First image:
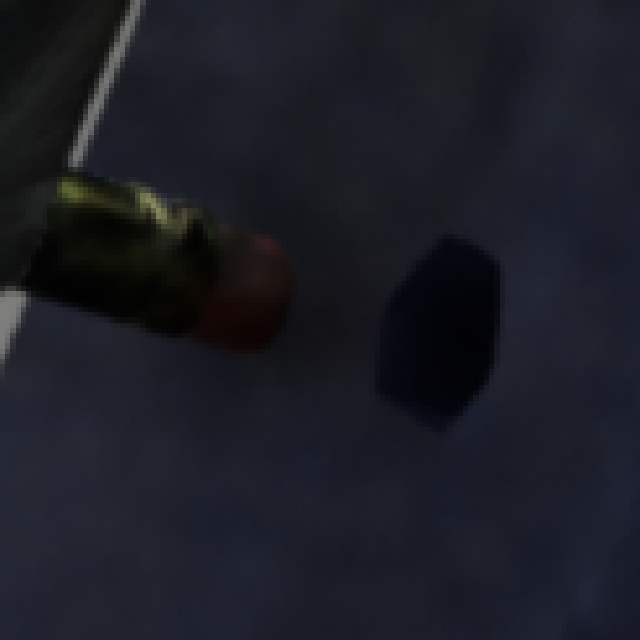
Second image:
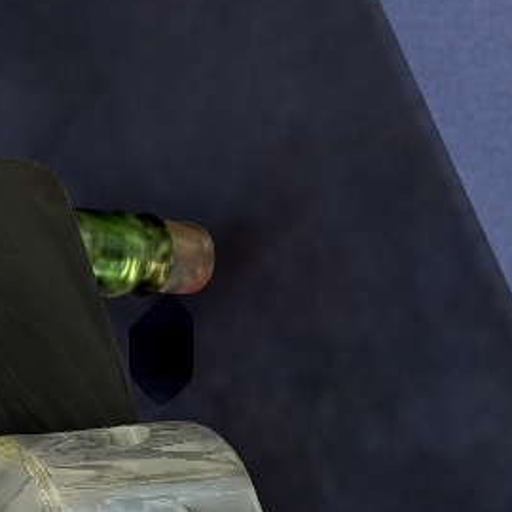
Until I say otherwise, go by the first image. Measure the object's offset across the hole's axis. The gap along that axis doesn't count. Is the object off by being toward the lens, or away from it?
Away from the lens, 11.4 mm.
